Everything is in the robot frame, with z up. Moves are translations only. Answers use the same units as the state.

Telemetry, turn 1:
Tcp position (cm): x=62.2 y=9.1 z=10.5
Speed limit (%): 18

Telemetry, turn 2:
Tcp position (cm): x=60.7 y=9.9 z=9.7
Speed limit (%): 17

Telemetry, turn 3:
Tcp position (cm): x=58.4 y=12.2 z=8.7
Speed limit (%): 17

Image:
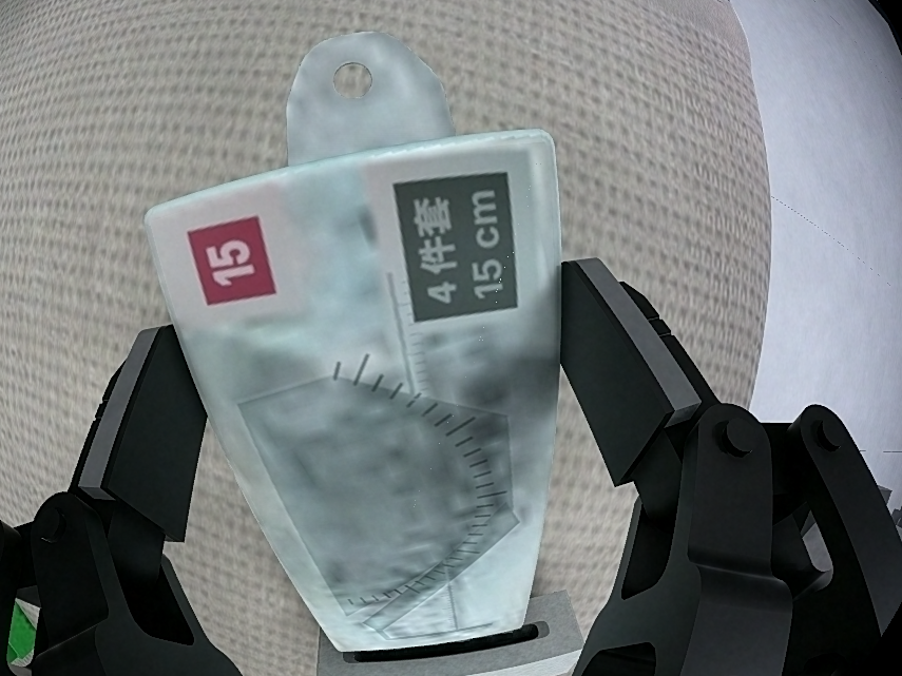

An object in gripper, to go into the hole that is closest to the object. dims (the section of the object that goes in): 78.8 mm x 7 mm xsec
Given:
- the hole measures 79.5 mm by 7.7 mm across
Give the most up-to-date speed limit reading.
17%
